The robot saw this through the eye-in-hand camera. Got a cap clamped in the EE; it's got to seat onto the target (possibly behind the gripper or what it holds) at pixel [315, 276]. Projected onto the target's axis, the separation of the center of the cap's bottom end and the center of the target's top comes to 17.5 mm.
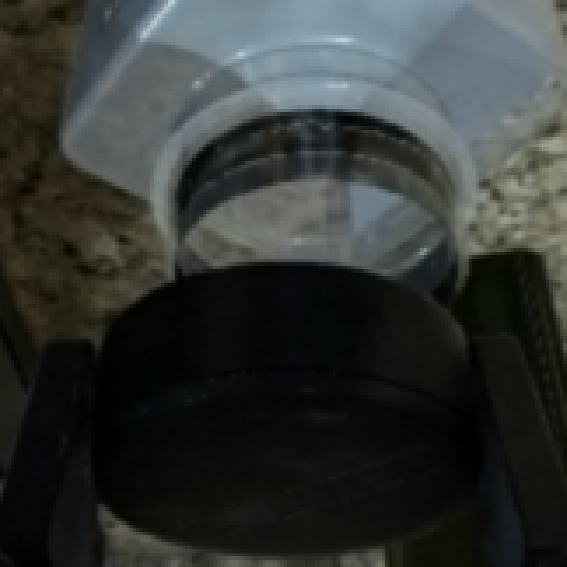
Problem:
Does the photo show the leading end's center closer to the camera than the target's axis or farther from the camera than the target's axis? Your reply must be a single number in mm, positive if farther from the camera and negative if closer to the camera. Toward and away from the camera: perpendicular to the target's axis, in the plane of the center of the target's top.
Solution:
-1.1
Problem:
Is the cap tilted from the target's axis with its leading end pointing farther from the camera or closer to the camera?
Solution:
Closer
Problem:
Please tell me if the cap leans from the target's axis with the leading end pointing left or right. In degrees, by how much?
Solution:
0.6° left
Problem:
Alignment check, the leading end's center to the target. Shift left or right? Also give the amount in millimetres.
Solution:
5.5 mm right
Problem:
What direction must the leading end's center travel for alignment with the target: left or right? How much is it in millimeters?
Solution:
5.5 mm right
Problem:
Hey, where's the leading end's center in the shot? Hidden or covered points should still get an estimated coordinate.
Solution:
[282, 365]
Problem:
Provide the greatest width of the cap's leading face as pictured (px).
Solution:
369
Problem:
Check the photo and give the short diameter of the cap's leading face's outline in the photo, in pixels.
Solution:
188
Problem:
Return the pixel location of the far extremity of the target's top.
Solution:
[316, 362]
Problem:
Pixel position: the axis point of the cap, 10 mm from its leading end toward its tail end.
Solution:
[283, 427]
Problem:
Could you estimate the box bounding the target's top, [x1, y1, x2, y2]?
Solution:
[164, 171, 469, 362]
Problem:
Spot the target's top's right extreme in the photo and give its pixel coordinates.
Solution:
[469, 274]
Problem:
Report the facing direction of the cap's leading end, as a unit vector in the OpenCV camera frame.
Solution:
[0.02, -0.76, 0.65]
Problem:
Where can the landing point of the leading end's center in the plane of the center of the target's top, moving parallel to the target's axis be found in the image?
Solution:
[281, 273]
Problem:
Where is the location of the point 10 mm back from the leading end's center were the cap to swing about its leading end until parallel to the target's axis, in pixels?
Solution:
[282, 425]
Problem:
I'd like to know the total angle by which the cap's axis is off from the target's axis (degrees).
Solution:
3.5
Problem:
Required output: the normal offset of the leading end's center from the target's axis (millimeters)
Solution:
5.6
